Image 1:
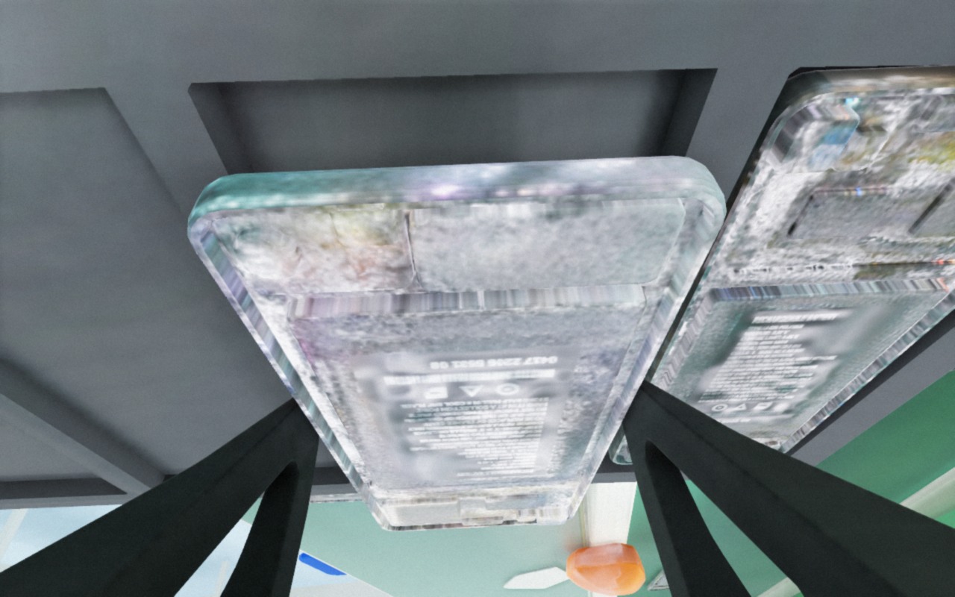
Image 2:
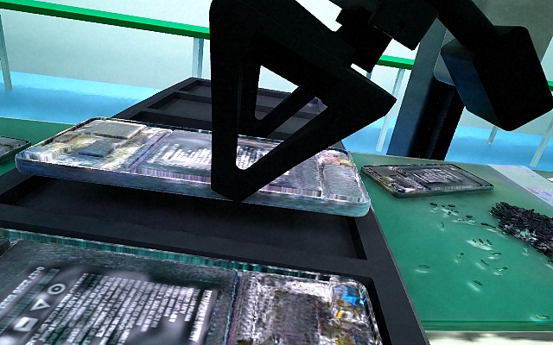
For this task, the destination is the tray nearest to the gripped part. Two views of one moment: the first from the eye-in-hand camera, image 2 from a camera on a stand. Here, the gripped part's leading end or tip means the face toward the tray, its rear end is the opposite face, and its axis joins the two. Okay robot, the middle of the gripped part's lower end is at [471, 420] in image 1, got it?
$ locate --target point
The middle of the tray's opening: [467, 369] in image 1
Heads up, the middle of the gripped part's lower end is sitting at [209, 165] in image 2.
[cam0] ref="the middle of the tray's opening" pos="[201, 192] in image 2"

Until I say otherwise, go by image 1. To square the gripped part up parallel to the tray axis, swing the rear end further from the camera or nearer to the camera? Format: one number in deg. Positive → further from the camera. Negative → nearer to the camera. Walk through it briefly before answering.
If it were straight, the gripped part would be seen about 64° from end-on
It's seen about 65° from end-on
Its rear end leans 65 - 64 = 1° further from the camera, so its leading end points nearer to the camera
=> -1
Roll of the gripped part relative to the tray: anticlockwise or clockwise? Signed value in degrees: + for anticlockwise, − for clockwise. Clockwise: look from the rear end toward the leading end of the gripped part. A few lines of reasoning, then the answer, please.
Across its leading end, its midline runs from [332, 427] to [609, 413]
Matched to the tray, that would run from [332, 426] to [609, 413]
So it's rolled about 0°
=> 0
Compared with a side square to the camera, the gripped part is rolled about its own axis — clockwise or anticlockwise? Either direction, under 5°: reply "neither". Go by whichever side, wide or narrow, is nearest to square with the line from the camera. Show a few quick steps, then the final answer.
Across its leading end, its midline runs from [332, 427] to [609, 413]
Square to the camera, that would run from [332, 426] to [609, 413]
So it's rolled about 0°
=> neither
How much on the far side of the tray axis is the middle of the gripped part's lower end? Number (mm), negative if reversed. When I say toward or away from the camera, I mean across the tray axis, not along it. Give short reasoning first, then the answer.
Image 1: leading end at [471, 420], tray at [467, 369]
Image 2: leading end at [209, 165], tray at [201, 192]
Let g be the gap along the axis, d the offset away from image 1's camera, and s the offset to the right in image 1
s ≈ 0.6 mm
In image 1 it looks 13.5 mm out along the axis: 0.85 g + 0.53 d = 13.5
In image 2 it looks 3.4 mm across the axis (right is positive): -0.98 d - 0.21 s = 3.4
Solving: g = 18.1 mm, d = -3.6 mm
=> -3.6
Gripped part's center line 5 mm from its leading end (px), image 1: [472, 437]
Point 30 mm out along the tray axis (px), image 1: [471, 468]
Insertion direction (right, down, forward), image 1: [-0.05, -0.76, 0.65]
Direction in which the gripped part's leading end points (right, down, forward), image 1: [-0.05, -0.78, 0.63]
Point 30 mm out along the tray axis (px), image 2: [204, 143]
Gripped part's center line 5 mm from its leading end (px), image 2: [209, 156]
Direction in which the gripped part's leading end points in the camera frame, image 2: [-0.13, 0.90, 0.41]
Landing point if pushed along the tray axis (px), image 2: [206, 193]
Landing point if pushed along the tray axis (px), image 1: [469, 363]
